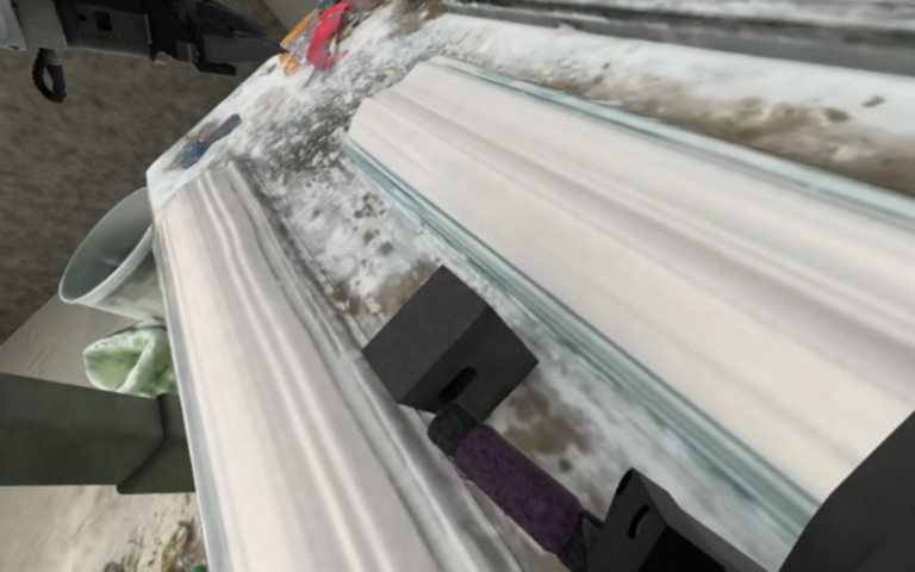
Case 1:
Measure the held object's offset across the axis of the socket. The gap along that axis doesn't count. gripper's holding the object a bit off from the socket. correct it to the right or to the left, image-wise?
to the right
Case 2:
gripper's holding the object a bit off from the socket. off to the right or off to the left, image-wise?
to the left
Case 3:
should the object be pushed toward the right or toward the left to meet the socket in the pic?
toward the right
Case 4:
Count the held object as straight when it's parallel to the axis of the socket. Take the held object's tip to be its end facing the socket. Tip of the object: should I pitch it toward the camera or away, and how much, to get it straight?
Away, 7.5°
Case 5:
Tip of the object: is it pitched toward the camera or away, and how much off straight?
Toward, 7.5°
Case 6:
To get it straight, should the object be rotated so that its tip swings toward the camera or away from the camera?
Away from the camera
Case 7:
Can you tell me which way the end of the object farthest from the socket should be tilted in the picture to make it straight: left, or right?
Left
